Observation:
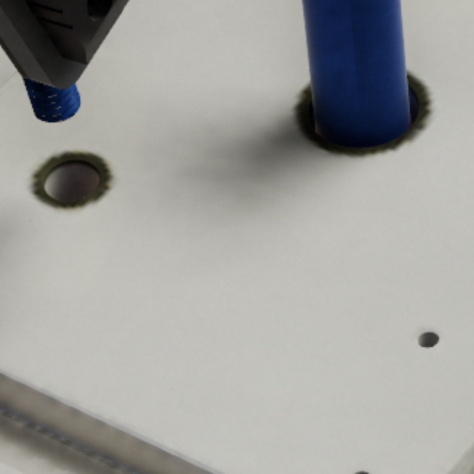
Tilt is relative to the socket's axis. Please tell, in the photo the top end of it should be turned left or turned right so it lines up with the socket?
right

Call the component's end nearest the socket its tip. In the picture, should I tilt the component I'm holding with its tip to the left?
Yes

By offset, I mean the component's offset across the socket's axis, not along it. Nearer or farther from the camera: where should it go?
farther

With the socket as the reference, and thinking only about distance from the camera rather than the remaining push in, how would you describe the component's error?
Closer to the camera than the target

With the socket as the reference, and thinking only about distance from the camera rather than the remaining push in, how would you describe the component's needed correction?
Further from the camera
